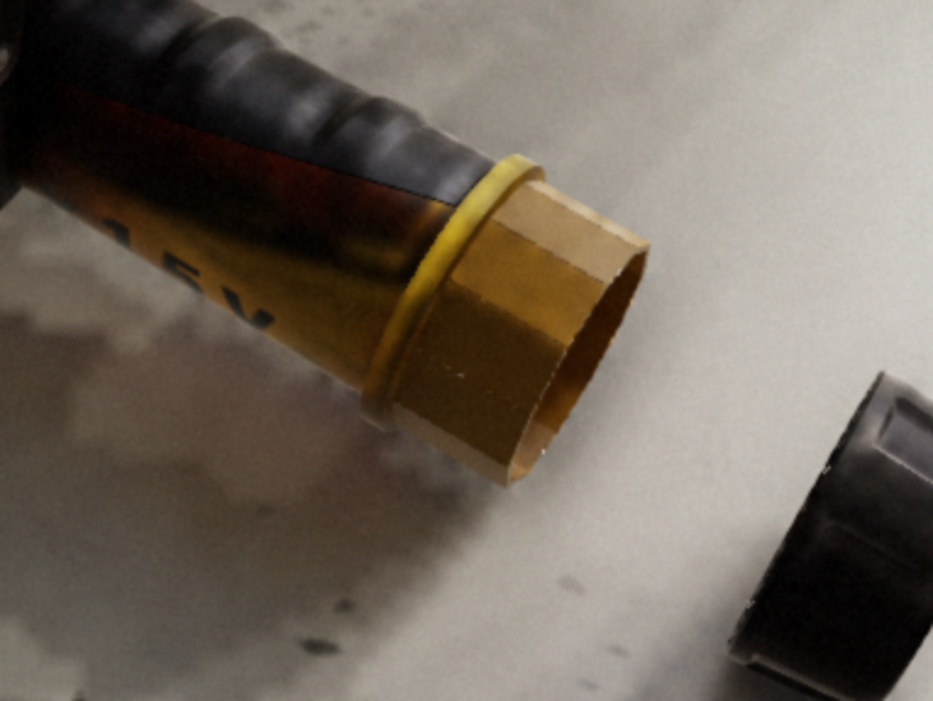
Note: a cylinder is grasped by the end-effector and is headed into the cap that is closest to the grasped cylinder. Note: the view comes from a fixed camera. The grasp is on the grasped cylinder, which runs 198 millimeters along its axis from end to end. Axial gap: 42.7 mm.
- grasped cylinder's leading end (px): [580, 365]
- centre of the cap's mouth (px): [803, 508]
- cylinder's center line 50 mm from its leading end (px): [322, 216]
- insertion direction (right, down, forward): [0.87, 0.48, -0.13]
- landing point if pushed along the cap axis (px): [809, 497]
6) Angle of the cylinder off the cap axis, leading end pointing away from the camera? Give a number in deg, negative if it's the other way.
-1.1
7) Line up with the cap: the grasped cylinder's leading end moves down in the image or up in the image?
down
